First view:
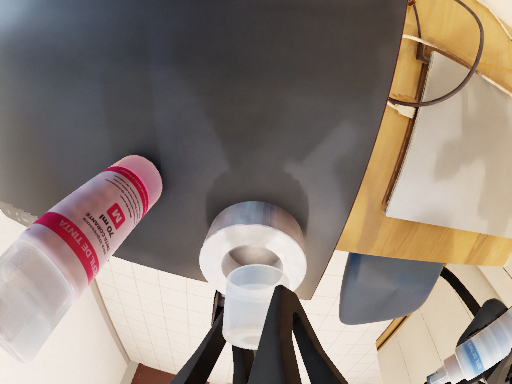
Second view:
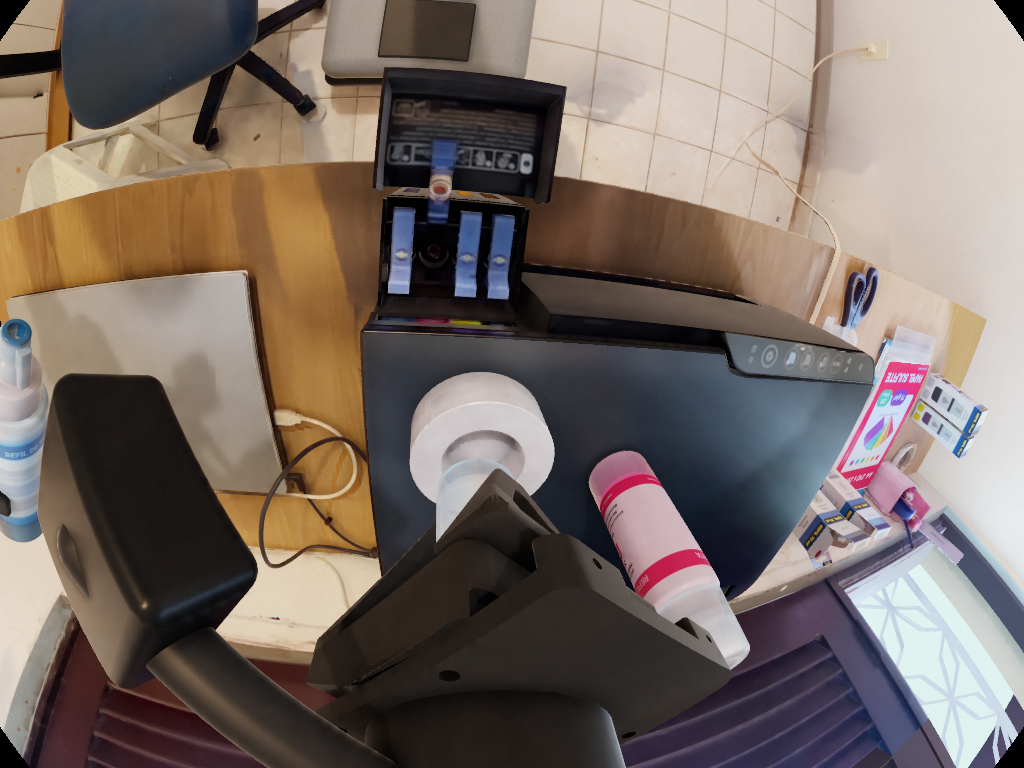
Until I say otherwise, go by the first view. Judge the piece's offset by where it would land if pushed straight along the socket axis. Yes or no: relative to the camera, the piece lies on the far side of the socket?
No
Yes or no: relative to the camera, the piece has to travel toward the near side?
No
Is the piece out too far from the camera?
No
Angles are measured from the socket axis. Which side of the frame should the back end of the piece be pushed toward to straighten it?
Left
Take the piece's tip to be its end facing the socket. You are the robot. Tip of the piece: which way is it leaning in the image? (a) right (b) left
b
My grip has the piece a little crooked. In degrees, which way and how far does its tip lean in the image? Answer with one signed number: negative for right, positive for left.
4°
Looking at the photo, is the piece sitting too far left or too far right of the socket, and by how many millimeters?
Too far right, 4 mm
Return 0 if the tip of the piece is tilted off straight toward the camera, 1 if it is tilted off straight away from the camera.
0
